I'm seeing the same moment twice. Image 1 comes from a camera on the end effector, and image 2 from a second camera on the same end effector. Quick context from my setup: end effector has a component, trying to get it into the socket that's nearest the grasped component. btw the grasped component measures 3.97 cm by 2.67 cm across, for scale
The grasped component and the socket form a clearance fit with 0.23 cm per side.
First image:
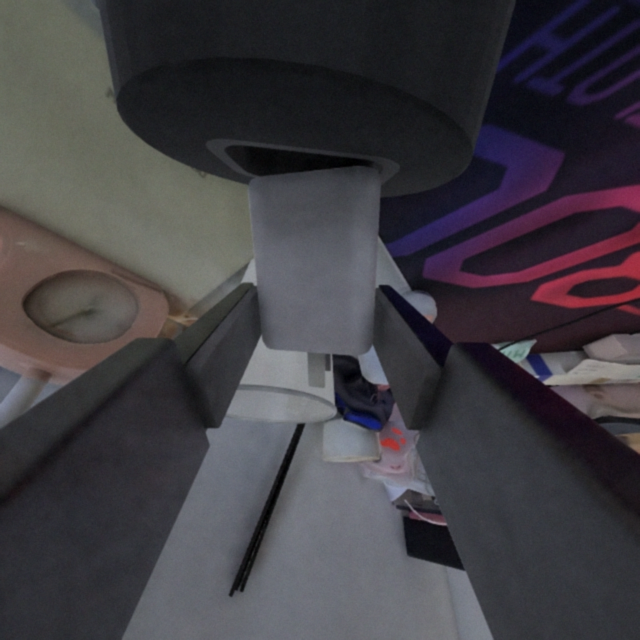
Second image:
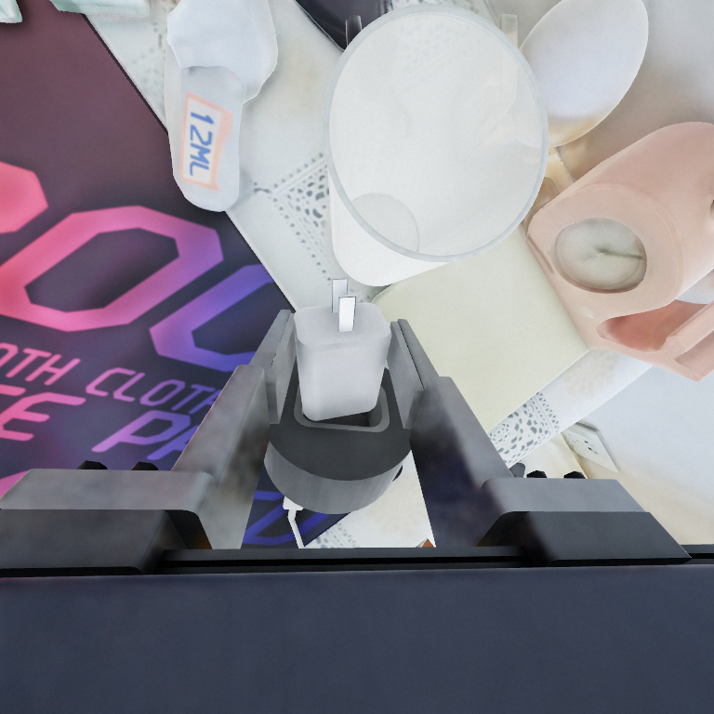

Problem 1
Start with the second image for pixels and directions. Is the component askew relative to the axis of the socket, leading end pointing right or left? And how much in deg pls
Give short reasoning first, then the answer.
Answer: Leading end at (338, 398)
50 mm back along its center line: (341, 328)
If it were straight, that would be at (354, 323)
The difference has a component of 11.0 px left
At about 2.32 px/mm, that's 11.0 / 2.32 = 4.7 mm
Its rear end leans asin(4.7 / 50) = 5° that way, so its leading end points right
Answer: right, 5 deg
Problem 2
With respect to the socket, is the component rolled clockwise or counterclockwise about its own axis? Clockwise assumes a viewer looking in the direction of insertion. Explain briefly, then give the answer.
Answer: Across its leading end, its midline runs from (303, 403) to (370, 392)
Matched to the socket, that would run from (303, 397) to (372, 399)
So it's rolled about 13° counterclockwise
Answer: counterclockwise
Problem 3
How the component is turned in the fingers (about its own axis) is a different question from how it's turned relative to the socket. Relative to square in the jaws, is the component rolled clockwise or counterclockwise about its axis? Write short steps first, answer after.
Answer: Across its leading end, its midline runs from (303, 403) to (370, 392)
Square in the fingers, that would run from (303, 397) to (372, 398)
So it's rolled about 13° counterclockwise
Answer: counterclockwise
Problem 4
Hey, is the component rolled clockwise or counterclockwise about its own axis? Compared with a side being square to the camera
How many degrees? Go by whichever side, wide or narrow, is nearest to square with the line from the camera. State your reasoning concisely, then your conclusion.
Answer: Across its leading end, its midline runs from (303, 403) to (370, 392)
Square to the camera, that would run from (303, 396) to (372, 399)
So it's rolled about 14° counterclockwise
Answer: counterclockwise, 14 deg
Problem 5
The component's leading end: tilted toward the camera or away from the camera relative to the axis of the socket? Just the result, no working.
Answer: away
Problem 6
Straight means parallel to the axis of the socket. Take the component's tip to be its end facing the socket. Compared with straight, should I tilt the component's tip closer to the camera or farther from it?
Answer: Closer to the camera.
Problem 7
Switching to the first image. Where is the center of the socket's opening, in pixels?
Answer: (306, 170)
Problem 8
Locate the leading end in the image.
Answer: (316, 182)
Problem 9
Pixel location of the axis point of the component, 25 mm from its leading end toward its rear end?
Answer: (318, 263)
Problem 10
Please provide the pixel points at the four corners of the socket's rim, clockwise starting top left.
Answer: (213, 141), (391, 162), (365, 188), (249, 175)
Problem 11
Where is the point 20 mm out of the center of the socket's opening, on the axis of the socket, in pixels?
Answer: (302, 237)
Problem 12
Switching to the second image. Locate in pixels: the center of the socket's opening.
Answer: (343, 401)
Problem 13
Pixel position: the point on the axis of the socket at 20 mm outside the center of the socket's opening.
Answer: (349, 376)
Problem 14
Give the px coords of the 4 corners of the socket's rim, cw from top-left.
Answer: (306, 377), (378, 385), (383, 428), (300, 421)
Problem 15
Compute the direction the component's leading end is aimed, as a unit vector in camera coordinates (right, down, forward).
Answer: [-0.08, 0.70, 0.71]
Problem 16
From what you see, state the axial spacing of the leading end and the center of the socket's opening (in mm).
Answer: 3.1 mm
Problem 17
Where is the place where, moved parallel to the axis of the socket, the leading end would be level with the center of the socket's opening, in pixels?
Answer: (337, 401)
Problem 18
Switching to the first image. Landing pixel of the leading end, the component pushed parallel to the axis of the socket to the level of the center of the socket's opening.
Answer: (317, 171)
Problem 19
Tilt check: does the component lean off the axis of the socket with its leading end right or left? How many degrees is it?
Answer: left, 6 deg
